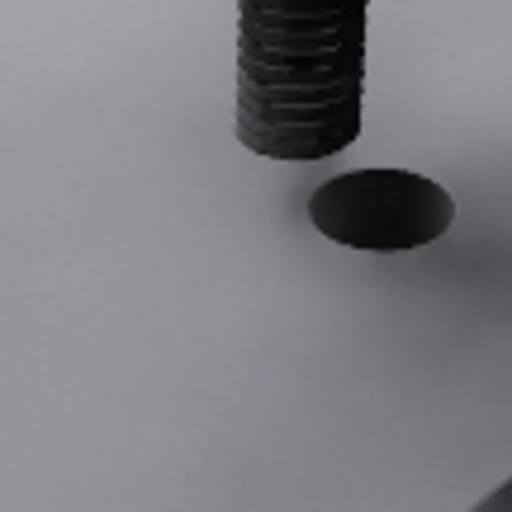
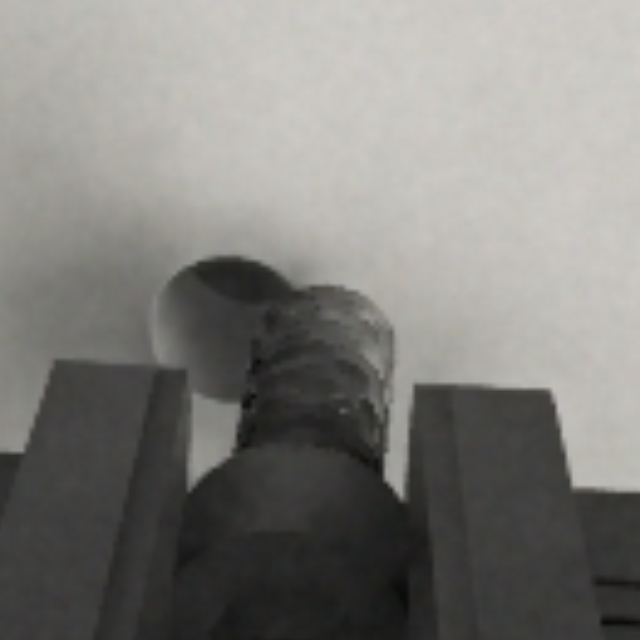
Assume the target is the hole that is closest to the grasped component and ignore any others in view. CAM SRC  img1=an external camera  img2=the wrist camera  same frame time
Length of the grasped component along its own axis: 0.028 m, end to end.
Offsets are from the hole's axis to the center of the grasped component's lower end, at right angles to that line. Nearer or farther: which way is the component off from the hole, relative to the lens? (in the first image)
Farther

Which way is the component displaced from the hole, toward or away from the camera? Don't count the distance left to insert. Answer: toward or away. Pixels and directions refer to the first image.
away

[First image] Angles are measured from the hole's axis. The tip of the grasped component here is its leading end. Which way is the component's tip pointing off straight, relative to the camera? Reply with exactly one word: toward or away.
toward

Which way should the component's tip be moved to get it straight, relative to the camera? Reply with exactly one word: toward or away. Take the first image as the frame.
away

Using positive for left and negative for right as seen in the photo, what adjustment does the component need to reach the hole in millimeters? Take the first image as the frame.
-5.3 mm
